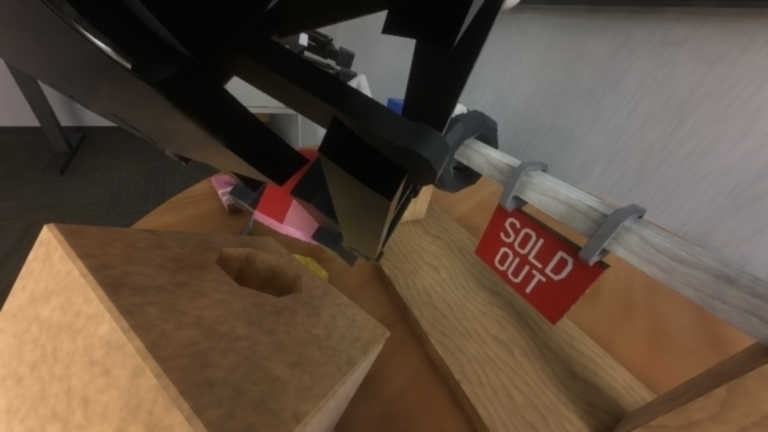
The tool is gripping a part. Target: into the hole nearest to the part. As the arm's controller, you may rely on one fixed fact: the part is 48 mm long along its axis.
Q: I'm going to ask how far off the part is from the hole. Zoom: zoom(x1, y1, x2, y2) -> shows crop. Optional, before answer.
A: zoom(110, 0, 440, 330)
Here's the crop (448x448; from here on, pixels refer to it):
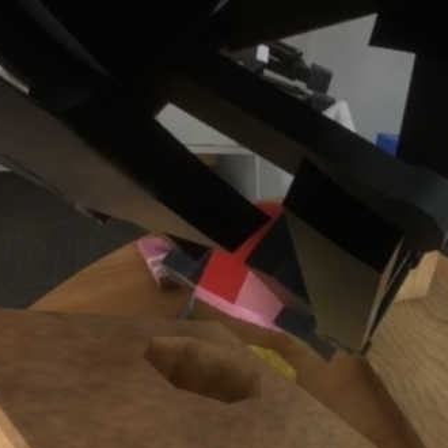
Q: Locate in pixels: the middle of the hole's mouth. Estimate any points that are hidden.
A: [208, 366]
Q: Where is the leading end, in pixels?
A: [249, 311]
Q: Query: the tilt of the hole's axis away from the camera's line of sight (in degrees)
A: 65
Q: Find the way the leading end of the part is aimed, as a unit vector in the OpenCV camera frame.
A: [-0.41, 0.91, -0.02]
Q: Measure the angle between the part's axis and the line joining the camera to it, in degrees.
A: 81
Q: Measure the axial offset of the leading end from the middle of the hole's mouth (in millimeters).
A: 13.6
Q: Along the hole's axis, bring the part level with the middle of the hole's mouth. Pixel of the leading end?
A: [218, 366]
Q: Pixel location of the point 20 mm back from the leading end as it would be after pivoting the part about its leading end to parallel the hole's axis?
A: [296, 228]
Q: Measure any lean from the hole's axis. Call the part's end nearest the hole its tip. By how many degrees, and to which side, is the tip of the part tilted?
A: 5° to the right
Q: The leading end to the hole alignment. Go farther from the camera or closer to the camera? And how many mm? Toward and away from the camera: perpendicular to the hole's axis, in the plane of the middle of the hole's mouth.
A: 1.6 mm closer
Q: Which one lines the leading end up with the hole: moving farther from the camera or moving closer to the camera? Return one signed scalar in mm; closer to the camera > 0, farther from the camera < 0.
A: 1.6
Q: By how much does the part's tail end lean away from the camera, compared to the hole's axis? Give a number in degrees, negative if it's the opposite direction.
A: 6
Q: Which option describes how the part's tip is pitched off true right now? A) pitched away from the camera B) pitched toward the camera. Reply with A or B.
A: B
